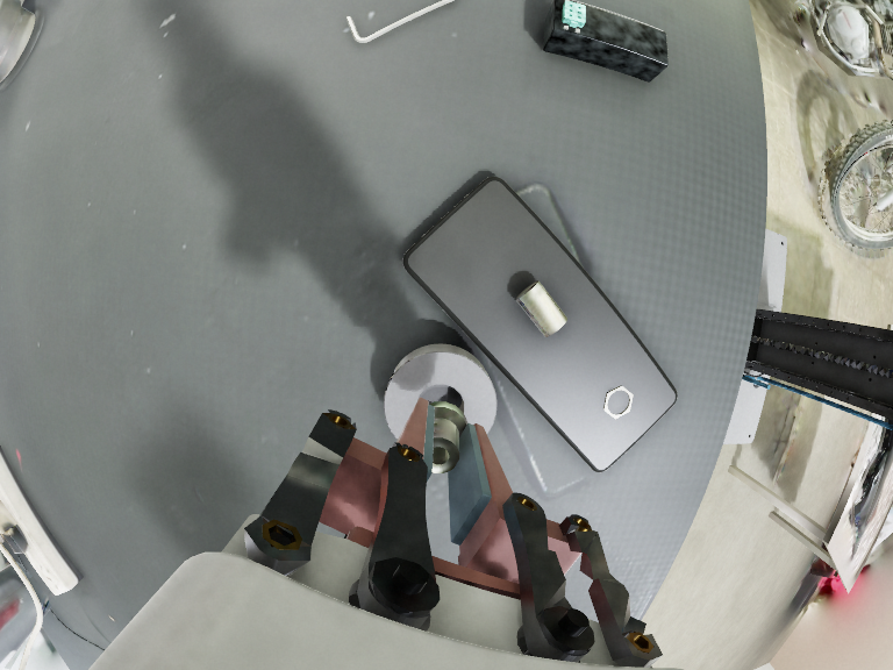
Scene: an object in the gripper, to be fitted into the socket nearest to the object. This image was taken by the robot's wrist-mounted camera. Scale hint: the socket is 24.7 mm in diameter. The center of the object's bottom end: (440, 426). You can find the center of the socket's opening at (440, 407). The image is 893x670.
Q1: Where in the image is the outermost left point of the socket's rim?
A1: (416, 408)
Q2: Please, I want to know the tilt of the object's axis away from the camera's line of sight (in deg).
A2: 25
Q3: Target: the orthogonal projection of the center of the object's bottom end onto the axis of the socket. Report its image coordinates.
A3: (441, 429)
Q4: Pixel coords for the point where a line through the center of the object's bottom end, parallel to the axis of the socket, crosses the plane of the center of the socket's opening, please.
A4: (440, 404)
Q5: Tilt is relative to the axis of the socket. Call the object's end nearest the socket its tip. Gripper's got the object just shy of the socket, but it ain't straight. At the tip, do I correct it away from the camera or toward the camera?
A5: Away
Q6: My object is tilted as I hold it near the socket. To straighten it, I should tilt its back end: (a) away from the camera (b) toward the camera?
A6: b
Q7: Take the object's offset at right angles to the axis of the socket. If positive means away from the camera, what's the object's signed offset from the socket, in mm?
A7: -1.5 mm
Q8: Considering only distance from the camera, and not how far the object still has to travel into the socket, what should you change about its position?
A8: Move it farther from the camera
